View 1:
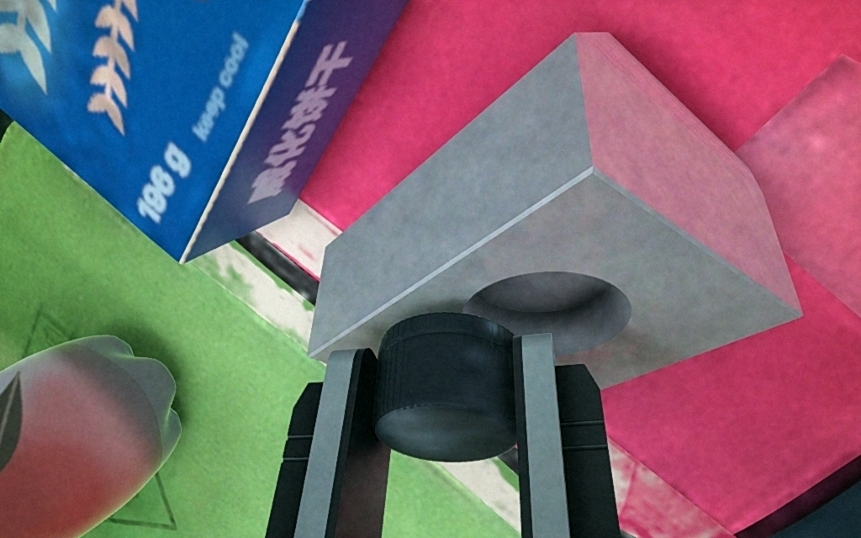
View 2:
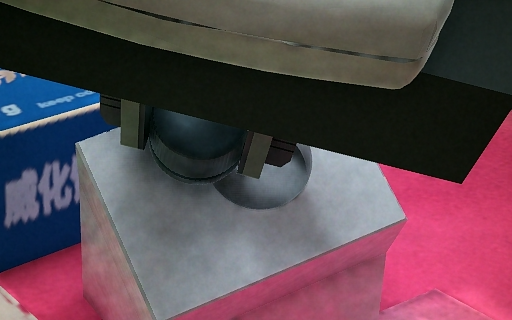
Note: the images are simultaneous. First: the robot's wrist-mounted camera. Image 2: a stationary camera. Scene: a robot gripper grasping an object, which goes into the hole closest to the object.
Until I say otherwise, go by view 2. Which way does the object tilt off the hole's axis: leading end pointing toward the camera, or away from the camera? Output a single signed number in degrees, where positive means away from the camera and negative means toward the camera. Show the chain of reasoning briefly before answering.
If it were straight, the object would be seen about 24° from end-on
It's seen about 27° from end-on
Its rear end leans 27 - 24 = 3° away from the camera, so its leading end points toward the camera
Answer: -3
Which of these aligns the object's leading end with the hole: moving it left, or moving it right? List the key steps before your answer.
Leading end at (197, 141), hole at (258, 158)
Gap along the axis ≈ 4.4 mm
Pushed straight in, it lands at (196, 147)
Its miss has a component of 63.4 px left
Scale that way ≈ 3.37 px/mm
Offset = 63.4 / 3.37 = 18.8 mm
Answer: Right
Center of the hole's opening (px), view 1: (545, 318)
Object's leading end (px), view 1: (451, 349)
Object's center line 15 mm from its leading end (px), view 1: (448, 420)
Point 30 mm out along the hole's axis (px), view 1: (555, 475)
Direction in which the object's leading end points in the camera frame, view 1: [0.05, -0.79, 0.61]
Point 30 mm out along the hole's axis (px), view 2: (270, 115)
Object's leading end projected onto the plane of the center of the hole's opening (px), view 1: (451, 329)
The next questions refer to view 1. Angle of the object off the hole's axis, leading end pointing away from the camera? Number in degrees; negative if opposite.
3
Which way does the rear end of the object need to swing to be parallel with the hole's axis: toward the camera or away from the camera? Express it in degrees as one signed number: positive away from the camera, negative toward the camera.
3
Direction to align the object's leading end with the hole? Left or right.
Right
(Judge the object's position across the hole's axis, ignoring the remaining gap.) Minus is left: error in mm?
-18.4 mm
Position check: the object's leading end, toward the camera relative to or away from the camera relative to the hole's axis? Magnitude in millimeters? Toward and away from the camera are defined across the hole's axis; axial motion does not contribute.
Away, 4.1 mm
